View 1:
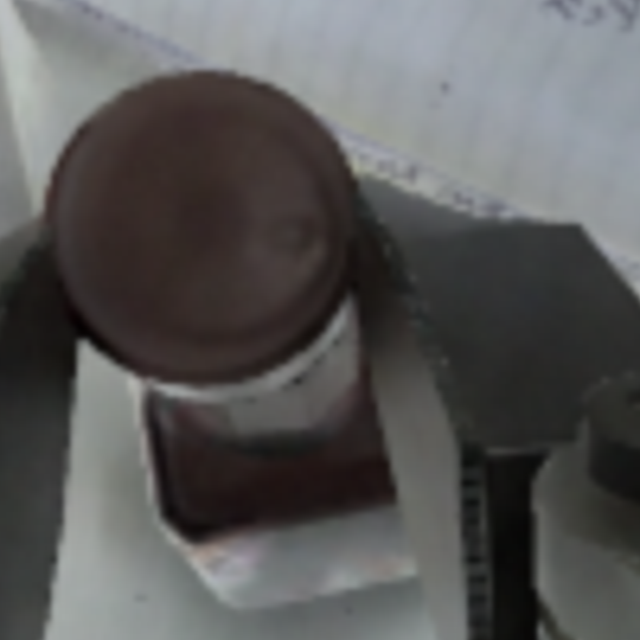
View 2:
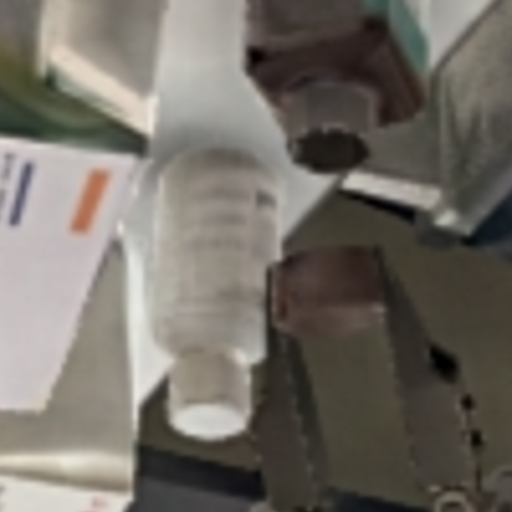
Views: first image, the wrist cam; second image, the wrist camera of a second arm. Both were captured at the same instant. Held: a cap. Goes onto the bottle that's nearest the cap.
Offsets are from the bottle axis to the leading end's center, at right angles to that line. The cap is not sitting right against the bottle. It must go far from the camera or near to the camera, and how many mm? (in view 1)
Far from the camera, by 5.5 mm.
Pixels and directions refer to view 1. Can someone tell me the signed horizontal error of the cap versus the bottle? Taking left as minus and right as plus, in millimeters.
-3.1 mm
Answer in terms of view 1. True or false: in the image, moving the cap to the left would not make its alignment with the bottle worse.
False
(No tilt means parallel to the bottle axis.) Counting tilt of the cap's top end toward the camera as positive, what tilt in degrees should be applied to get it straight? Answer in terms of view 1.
-14.6°
